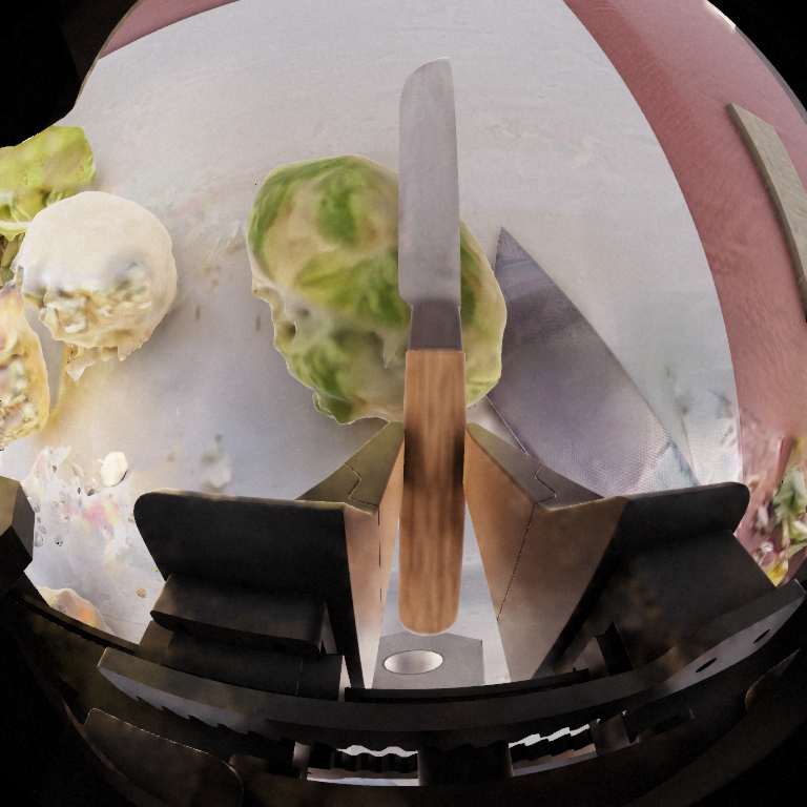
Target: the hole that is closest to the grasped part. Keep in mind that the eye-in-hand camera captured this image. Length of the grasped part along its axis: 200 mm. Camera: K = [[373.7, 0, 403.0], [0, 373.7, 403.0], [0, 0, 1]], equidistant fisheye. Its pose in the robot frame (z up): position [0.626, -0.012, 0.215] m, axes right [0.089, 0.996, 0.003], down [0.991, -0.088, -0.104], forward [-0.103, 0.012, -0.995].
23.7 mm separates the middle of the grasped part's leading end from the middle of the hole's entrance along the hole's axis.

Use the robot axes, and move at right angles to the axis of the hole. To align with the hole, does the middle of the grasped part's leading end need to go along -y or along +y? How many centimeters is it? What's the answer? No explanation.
-y, 0.67 cm

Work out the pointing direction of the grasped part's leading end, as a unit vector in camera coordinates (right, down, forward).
[0.00, 0.99, 0.15]

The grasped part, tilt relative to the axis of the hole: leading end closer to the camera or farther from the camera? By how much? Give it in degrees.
Farther, 15°

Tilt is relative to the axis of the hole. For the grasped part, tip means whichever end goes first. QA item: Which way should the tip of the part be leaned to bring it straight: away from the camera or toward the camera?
The tip should be leaned 15° toward the camera.

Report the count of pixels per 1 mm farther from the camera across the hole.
1.3

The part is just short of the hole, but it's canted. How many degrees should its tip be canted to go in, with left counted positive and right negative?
-5°

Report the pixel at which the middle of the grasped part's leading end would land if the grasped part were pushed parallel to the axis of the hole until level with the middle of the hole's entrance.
(431, 675)

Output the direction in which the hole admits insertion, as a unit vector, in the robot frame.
[1.00, 0.00, 0.00]

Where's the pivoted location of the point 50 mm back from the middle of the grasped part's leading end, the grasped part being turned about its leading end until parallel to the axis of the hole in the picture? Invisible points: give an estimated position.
(416, 493)

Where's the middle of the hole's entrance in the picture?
(413, 661)

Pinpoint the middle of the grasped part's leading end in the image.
(427, 625)

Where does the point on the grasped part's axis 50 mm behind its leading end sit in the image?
(432, 504)

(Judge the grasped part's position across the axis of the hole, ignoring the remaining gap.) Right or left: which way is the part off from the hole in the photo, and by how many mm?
Right, 6.7 mm

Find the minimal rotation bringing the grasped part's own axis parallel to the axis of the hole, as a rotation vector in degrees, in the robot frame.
[0, -15, 5]

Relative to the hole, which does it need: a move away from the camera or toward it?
away

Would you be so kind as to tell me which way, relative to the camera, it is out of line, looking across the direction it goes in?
Toward the camera

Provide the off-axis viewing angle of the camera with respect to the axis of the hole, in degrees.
56°

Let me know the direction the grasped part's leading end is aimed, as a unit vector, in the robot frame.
[0.96, -0.09, -0.25]
